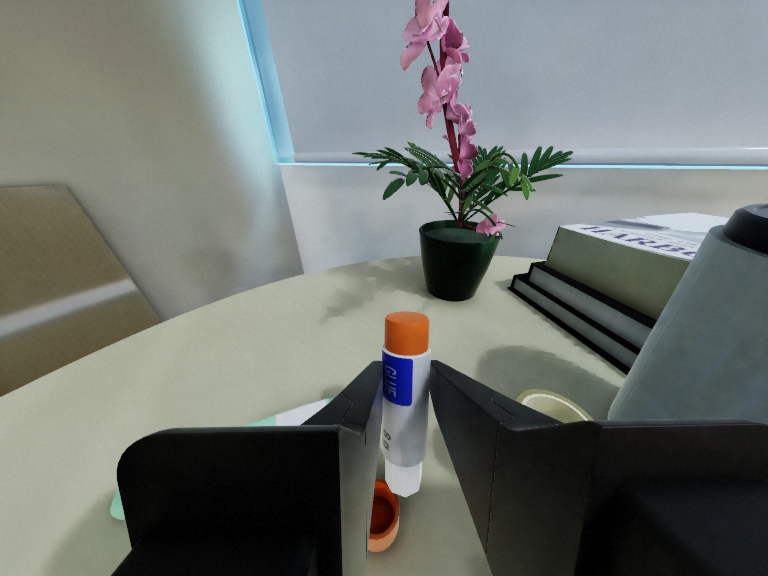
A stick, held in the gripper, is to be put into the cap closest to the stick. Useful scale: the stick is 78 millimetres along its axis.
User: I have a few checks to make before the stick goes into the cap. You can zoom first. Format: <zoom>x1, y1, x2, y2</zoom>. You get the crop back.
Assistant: <zoom>280, 356, 500, 576</zoom>
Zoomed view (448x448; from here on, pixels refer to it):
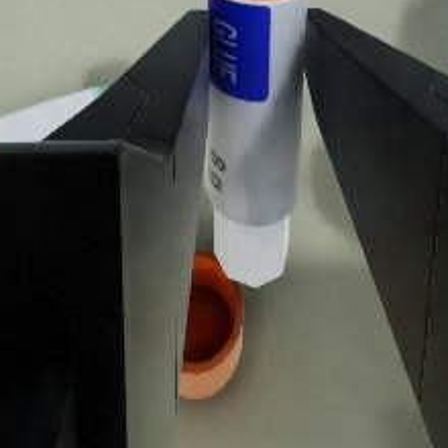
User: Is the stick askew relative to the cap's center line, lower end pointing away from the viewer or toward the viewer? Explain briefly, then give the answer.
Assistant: If it were straight, the stick would be seen about 21° from end-on
It's seen about 42° from end-on
Its rear end leans 42 - 21 = 21° away from the viewer, so its lower end points toward the viewer
Answer: toward
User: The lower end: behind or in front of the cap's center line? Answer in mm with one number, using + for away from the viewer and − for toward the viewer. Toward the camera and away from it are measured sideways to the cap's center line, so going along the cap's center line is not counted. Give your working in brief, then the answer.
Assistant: Lower end at x=251, y=249, cap at x=195, y=305
Gap along the axis ≈ 7.9 mm
Pushed straight in, it lands at x=250, y=264
Its miss has a component of 43.1 px away from the viewer
Scale that way ≈ 5.51 px/mm
Offset = 43.1 / 5.51 = 7.8 mm
Answer: 7.8
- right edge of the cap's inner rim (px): x=236, y=307
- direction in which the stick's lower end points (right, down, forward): [-0.01, 0.99, 0.16]
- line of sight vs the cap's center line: 17°
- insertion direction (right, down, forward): [0.01, 0.86, 0.51]
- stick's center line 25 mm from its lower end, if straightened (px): x=254, y=194
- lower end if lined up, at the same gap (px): x=194, y=291
